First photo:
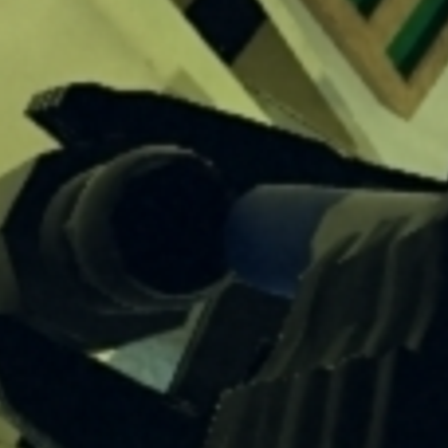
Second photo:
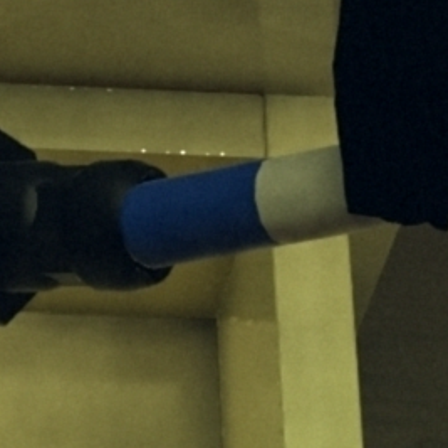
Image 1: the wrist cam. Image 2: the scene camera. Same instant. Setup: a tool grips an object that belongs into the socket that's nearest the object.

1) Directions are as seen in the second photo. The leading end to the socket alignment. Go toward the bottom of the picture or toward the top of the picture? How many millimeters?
0.1 mm up
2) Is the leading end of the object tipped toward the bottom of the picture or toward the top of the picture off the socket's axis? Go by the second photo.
down
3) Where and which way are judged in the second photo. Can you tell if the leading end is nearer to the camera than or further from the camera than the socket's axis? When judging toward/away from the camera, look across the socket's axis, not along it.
nearer
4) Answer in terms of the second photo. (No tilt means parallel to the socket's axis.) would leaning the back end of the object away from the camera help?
yes
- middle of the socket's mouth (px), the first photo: (175, 224)
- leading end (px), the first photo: (267, 236)
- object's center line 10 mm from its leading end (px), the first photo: (323, 245)
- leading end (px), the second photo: (139, 227)
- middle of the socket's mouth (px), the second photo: (154, 226)
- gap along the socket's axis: 2.4 mm
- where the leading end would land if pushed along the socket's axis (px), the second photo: (119, 227)
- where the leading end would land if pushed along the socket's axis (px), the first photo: (257, 238)
